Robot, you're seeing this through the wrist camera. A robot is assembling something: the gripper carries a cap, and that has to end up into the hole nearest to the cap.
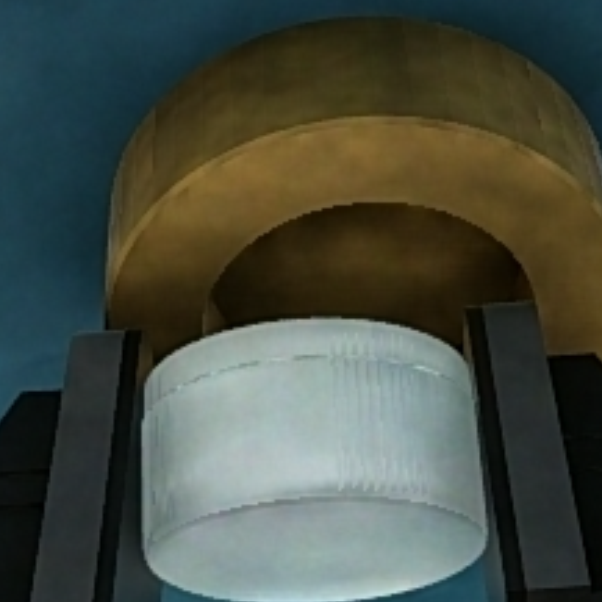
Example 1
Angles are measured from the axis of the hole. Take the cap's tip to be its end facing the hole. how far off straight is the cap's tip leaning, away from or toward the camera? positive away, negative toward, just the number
-21°

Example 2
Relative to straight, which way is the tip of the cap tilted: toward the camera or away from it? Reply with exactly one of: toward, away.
toward

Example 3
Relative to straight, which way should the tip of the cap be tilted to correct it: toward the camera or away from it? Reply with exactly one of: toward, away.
away

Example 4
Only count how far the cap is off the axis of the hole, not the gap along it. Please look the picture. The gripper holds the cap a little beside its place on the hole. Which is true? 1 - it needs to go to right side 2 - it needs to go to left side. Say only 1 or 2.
1
